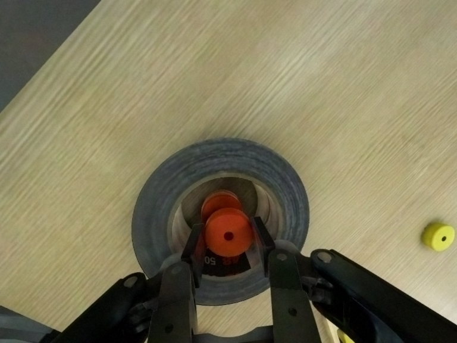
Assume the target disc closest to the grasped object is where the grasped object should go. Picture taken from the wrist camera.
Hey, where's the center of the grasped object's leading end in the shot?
[228, 228]
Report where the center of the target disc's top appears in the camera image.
[222, 215]
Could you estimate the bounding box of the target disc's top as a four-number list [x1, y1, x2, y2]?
[201, 195, 242, 234]
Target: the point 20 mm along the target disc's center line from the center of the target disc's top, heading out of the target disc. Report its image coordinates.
[225, 226]
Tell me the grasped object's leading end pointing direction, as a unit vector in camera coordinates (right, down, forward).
[-0.02, -0.19, 0.98]
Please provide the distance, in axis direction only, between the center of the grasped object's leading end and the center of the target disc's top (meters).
0.012
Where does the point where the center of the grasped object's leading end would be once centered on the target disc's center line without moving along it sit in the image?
[224, 221]
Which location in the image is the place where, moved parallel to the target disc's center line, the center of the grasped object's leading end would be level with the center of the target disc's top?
[226, 221]
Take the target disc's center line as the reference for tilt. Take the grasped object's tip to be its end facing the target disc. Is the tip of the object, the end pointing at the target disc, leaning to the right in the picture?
Yes
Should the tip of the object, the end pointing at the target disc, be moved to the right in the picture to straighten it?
No
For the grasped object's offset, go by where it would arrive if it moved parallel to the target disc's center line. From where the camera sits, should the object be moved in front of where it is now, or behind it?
in front
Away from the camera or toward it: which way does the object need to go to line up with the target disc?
toward
